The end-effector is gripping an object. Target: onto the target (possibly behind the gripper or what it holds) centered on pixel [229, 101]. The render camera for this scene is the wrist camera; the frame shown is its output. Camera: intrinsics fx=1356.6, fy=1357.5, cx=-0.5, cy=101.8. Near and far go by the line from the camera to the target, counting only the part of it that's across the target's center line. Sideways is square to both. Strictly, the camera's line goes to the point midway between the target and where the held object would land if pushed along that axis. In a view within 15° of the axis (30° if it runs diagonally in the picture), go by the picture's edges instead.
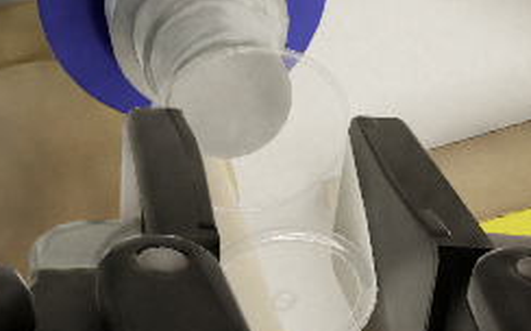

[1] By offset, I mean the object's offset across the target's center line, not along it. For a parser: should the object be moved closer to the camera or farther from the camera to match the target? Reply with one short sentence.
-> It should be moved closer to the camera.

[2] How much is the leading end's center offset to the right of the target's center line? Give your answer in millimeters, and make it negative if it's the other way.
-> 0.7

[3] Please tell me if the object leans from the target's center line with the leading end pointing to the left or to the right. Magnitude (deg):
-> right, 5.9 degrees

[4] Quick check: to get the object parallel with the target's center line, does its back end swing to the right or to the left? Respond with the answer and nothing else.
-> right

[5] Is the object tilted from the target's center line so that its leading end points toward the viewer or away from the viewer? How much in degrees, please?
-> toward, 11.2 degrees
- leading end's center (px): x=246, y=130
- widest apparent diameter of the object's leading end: 209 px
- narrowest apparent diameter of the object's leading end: 164 px
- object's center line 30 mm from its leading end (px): x=280, y=283
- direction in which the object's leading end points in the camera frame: [0.02, -0.57, 0.82]
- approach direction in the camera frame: [0.00, -0.38, 0.93]
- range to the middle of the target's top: 18.8 cm
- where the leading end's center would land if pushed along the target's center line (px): x=241, y=117
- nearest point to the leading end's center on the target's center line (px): x=234, y=114
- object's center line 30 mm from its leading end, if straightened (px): x=290, y=236
